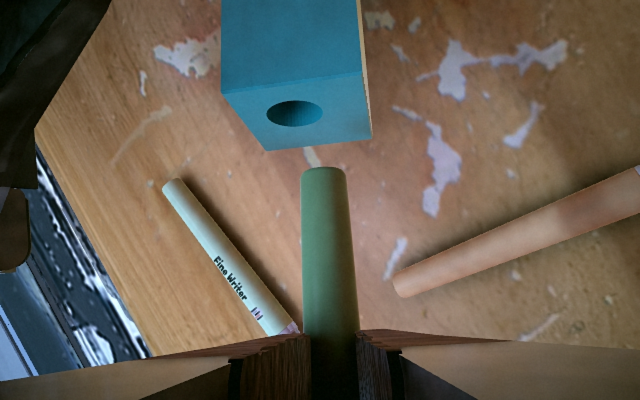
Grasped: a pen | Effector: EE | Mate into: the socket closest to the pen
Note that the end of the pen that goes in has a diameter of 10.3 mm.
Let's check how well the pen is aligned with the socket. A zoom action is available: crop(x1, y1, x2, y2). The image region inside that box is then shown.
crop(140, 60, 460, 380)
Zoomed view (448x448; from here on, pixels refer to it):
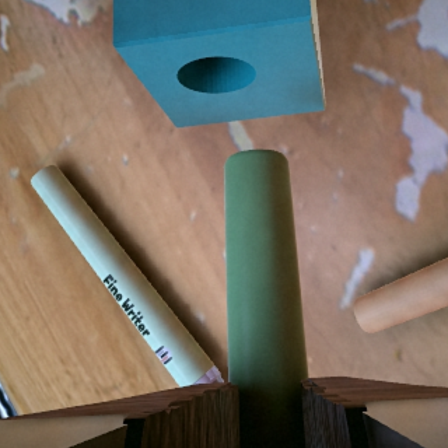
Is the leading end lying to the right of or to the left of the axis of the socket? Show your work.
Leading end at x=256, y=158, socket at x=216, y=76
Gap along the axis ≈ 12.4 mm
Pushed straight in, it lands at x=251, y=80
Its miss has a component of 34.7 px to the right
Scale that way ≈ 6.77 px/mm
Offset = 34.7 / 6.77 = 5.1 mm
Answer: right
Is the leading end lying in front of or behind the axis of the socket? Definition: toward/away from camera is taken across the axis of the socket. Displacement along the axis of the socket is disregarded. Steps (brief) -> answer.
Leading end at x=256, y=158, socket at x=216, y=76
Gap along the axis ≈ 12.4 mm
Pushed straight in, it lands at x=251, y=80
Its miss has a component of 5.5 px away from the viewer
Scale that way ≈ 3.1 px/mm
Offset = 5.5 / 3.1 = 1.8 mm
Answer: behind
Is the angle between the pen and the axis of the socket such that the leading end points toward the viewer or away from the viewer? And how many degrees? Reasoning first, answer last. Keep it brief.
If it were straight, the pen would be seen about 70° from end-on
It's seen about 69° from end-on
Its tail end leans 70 - 69 = 1° toward the viewer, so its leading end points away from the viewer
Answer: 1° away
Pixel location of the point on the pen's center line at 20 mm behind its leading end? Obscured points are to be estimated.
x=263, y=297
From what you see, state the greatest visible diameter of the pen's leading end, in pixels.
65
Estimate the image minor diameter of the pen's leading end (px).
23
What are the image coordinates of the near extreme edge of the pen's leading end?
x=256, y=146
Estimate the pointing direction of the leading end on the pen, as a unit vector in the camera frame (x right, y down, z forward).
[-0.05, -0.95, 0.30]
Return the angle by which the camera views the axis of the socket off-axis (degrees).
63
